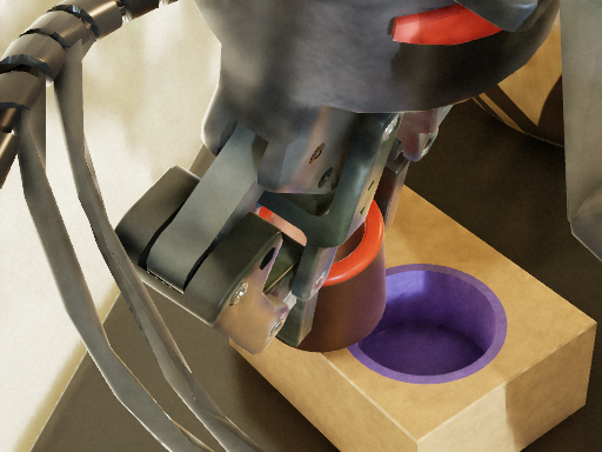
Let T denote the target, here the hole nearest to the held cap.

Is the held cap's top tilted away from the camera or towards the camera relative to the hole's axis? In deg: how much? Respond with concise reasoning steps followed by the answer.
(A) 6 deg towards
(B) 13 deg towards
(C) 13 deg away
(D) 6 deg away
If it were straight, the held cap would be seen about 46° from end-on
It's seen about 33° from end-on
Its top leans 46 - 33 = 13° towards the camera, so its bottom points away from the camera
Answer: B

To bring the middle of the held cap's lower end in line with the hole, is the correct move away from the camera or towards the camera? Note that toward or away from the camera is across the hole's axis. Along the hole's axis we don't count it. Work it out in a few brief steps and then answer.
Bottom at (321, 297), hole at (422, 320)
Gap along the axis ≈ 5.0 mm
Pushed straight in, it lands at (321, 308)
Its miss has a component of 13.9 px away from the camera
Scale that way ≈ 2.39 px/mm
Offset = 13.9 / 2.39 = 5.8 mm
Answer: towards

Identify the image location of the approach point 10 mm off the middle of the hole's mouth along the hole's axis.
(422, 296)

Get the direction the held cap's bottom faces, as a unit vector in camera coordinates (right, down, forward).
[0.07, 0.59, 0.80]
